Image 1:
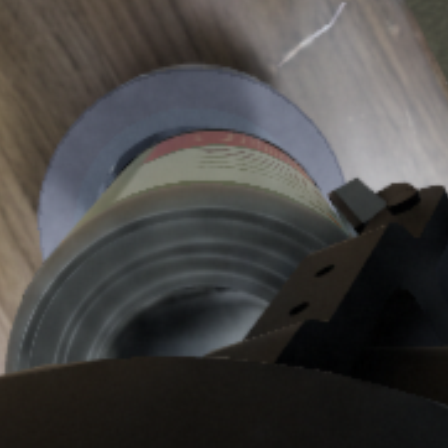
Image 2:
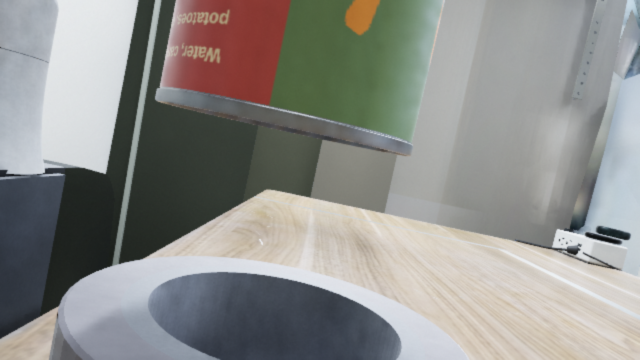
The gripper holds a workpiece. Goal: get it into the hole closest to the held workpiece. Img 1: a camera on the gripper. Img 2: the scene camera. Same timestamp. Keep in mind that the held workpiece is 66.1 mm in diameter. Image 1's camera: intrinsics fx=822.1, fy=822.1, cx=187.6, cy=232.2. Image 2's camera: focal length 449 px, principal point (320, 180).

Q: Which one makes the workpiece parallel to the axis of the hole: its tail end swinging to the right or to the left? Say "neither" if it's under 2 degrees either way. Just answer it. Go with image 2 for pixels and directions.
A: neither
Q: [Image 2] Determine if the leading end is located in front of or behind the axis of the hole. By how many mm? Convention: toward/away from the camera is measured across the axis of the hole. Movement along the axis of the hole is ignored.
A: In front, 1.0 mm
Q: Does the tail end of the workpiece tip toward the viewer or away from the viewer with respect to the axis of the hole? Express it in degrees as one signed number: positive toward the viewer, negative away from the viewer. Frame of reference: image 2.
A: 2
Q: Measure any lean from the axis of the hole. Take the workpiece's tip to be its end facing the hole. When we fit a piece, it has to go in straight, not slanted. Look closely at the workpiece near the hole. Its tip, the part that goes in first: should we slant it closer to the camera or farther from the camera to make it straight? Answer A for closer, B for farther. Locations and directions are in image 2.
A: A
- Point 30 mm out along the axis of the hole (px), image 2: (301, 204)
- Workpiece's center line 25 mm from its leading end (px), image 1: (212, 271)
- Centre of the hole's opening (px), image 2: (278, 312)
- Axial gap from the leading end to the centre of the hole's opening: 48.8 mm
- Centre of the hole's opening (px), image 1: (193, 227)
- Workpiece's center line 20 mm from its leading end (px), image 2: (302, 54)
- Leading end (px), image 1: (213, 248)
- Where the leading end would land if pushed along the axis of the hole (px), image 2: (249, 308)
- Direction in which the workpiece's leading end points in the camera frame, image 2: [-0.21, 0.97, 0.07]
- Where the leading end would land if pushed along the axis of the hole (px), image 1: (211, 212)
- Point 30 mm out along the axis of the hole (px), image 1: (192, 249)
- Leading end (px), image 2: (286, 130)
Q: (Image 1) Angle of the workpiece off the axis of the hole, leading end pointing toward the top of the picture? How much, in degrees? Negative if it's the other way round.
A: -1
